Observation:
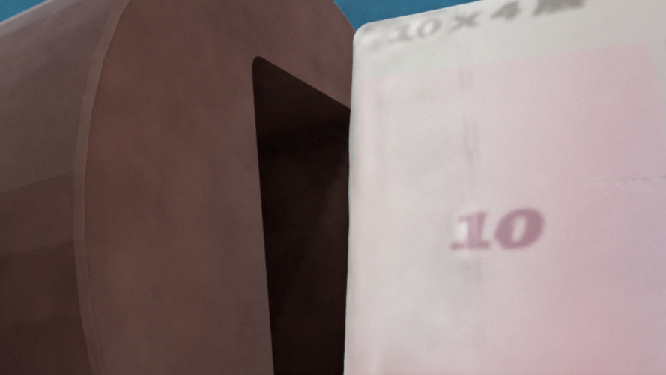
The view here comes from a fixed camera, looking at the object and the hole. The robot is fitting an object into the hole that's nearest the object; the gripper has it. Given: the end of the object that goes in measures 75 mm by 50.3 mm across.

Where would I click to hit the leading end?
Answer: (391, 235)
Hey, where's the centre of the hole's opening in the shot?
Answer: (331, 255)
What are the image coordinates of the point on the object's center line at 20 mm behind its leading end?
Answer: (488, 230)
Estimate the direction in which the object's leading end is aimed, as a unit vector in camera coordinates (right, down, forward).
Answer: [-0.86, 0.10, 0.50]
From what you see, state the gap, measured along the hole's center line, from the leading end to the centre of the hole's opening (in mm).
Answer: 13.4
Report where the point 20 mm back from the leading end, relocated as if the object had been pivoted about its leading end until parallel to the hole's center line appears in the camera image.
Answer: (487, 218)
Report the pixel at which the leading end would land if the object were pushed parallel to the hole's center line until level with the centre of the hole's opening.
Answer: (333, 246)
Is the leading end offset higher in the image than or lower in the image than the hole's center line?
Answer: Higher
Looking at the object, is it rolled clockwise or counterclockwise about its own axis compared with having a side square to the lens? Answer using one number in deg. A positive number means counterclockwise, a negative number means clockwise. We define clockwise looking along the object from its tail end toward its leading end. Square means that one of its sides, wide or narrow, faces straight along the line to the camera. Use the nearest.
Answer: -14
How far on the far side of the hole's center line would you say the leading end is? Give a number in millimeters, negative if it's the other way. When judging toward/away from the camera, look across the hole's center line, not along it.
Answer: 1.7
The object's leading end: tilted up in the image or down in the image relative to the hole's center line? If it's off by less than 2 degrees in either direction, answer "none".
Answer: Up
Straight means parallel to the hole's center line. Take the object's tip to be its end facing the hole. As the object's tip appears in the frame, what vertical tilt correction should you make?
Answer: Tip tilted down
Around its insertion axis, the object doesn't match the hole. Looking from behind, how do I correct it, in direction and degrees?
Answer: Counter-clockwise by 6°
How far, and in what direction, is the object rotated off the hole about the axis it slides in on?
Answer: 6 degrees clockwise
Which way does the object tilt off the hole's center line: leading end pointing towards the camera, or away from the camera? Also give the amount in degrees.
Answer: 1 degree away
